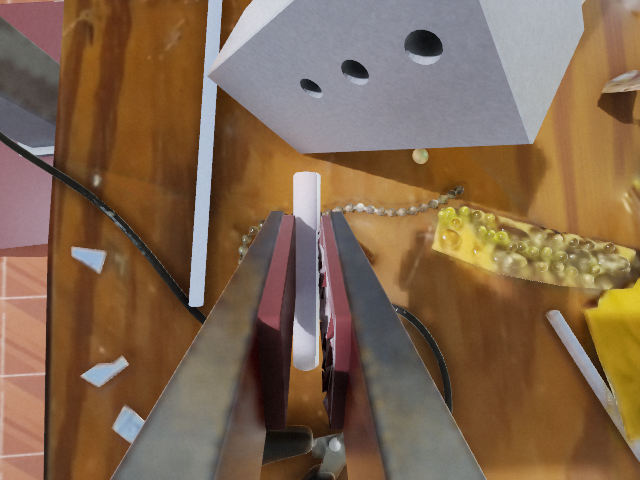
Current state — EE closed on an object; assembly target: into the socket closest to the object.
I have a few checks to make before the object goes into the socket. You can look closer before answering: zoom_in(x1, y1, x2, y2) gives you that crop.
zoom_in(170, 20, 530, 380)
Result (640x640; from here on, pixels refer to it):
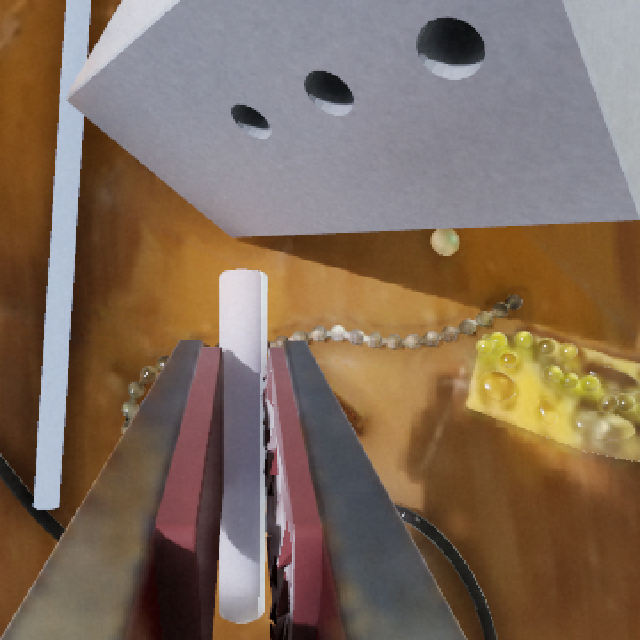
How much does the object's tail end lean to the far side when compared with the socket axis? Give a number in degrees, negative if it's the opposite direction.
+5
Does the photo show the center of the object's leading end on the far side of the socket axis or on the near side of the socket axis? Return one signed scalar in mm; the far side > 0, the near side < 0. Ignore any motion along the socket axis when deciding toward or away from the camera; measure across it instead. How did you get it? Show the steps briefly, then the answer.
Leading end at [243, 273], socket at [328, 93]
Gap along the axis ≈ 35.1 mm
Pushed straight in, it lands at [344, 82]
Its miss has a component of 18.3 px to the near side
Scale that way ≈ 4.16 px/mm
Offset = 18.3 / 4.16 = 4.4 mm
So: -4.4
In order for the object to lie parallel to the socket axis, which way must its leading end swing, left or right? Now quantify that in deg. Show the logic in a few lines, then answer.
Leading end at [243, 273]
50 mm back along its center line: [241, 591]
If it were straight, that would be at [84, 574]
The difference has a component of 151.7 px right
At about 6.53 px/mm, that's 151.7 / 6.53 = 23.2 mm
Its tail end leans asin(23.2 / 50) = 28° that way, so its leading end points left
So: right, 28 degrees
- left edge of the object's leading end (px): [219, 272]
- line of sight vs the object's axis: 80 degrees
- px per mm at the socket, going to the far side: 4.0
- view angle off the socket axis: 55 degrees
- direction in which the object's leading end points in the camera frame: [0.01, -1.00, -0.06]
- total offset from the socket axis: 4.6 mm
